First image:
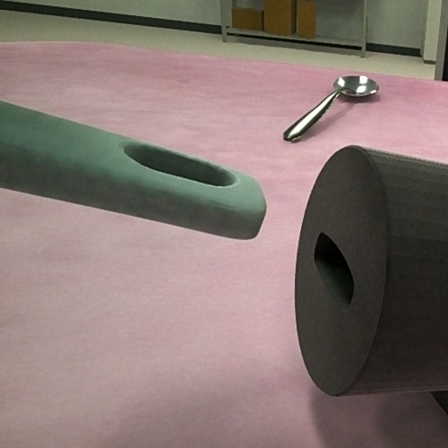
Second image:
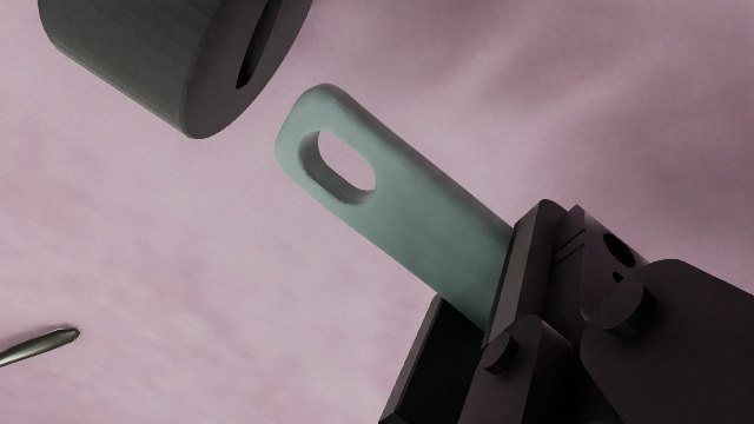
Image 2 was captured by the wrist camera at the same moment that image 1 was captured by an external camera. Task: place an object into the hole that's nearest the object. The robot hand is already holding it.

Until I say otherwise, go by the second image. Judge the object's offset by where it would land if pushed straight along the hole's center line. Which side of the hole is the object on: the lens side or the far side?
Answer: the lens side
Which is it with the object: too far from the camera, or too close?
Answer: Too close to the camera, 4.7 mm.
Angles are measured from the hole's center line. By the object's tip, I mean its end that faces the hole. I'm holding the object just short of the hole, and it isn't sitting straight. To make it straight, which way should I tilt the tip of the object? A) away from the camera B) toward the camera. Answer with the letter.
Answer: B
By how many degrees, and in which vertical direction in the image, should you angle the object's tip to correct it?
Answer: 4° down
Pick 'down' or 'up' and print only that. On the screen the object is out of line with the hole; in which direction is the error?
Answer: down
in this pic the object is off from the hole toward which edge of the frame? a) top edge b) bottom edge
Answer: b
